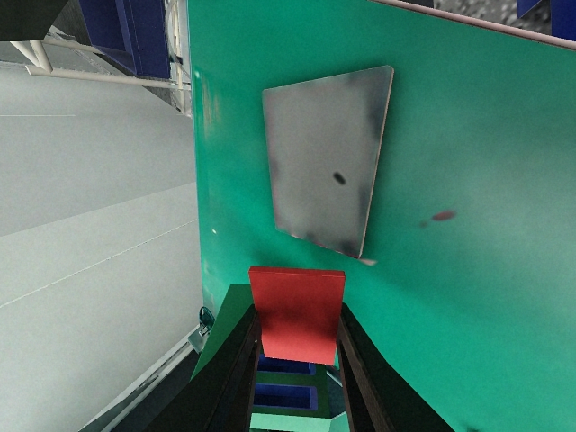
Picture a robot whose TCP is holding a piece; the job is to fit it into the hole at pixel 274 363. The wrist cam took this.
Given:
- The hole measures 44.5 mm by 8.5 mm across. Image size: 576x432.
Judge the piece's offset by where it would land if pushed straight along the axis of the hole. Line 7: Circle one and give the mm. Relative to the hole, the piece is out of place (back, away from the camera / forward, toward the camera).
Forward, toward the camera, 3.8 mm
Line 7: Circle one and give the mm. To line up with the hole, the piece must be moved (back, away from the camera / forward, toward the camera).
Back, away from the camera, 3.8 mm
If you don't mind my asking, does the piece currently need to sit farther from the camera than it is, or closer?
farther
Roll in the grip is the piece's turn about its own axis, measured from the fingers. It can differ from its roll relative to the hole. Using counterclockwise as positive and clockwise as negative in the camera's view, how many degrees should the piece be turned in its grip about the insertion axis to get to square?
+5°
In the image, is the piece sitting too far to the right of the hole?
Yes
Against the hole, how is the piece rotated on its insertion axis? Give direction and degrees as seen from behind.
Clockwise 4°
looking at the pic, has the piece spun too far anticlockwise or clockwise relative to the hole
clockwise
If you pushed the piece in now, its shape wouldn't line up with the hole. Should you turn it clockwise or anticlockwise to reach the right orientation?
Turn it anticlockwise.
